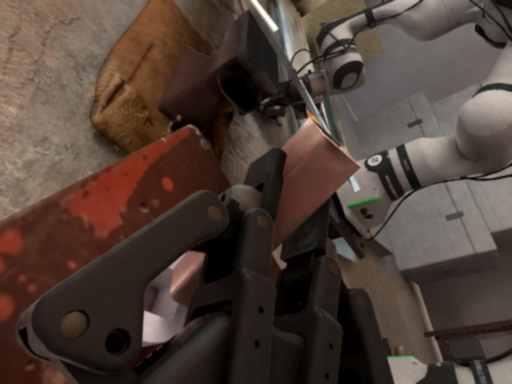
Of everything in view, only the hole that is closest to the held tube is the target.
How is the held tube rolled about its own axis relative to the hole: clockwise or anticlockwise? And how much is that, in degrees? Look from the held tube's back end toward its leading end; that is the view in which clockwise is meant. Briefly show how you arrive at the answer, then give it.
Across its leading end, its midline runs from (171, 280) to (209, 298)
Matched to the hole, that would run from (171, 281) to (209, 298)
So it's rolled about 2° clockwise
Final answer: Clockwise, 2°
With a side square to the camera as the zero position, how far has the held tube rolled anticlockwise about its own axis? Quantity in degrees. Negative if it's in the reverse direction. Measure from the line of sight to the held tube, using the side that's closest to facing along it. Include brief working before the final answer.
Across its leading end, its midline runs from (171, 280) to (209, 298)
Square to the camera, that would run from (175, 274) to (206, 305)
So it's rolled about 29° anticlockwise
Final answer: 29
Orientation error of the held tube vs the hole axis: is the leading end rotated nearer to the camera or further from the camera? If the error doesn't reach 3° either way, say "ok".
Nearer
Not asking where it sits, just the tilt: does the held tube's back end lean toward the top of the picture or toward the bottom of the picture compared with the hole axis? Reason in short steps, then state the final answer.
Leading end at (190, 289)
50 mm back along its center line: (250, 228)
If it were straight, that would be at (246, 267)
The difference has a component of 35.7 px toward the top of the picture
At about 2.19 px/mm, that's 35.7 / 2.19 = 16.3 mm
Its back end leans asin(16.3 / 50) = 19° that way, so its leading end points toward the bottom of the picture
Final answer: Up
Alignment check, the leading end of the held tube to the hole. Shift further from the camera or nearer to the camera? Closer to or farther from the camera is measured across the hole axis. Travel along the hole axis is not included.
Nearer
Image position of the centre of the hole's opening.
(160, 289)
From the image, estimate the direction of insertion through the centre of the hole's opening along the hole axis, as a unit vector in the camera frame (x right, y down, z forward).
[-0.62, 0.39, 0.68]
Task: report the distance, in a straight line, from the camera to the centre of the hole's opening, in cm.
19.1 cm
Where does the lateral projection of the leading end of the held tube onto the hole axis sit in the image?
(167, 286)
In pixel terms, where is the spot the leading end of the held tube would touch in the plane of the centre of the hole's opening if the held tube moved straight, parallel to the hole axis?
(183, 292)
